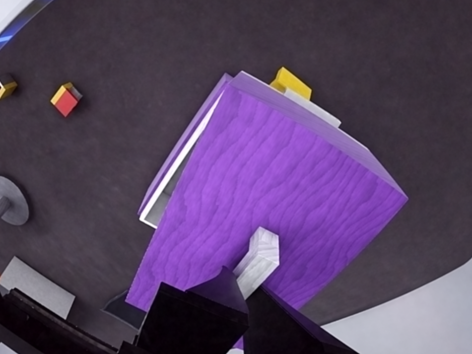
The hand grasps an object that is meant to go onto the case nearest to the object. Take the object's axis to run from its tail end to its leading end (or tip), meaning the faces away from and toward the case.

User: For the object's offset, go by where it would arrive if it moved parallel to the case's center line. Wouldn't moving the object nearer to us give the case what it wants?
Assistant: No

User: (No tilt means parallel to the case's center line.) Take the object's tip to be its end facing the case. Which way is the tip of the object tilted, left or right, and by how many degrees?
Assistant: Right, 8 degrees

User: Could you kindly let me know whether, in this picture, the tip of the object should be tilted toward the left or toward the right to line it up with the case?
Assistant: The tip should be tilted toward the left.

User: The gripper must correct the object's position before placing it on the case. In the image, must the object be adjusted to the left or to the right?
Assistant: To the left

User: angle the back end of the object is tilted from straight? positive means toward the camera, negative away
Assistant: +3°

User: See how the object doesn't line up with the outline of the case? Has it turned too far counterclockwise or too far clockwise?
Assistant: counterclockwise

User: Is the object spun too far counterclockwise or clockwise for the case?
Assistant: Counterclockwise
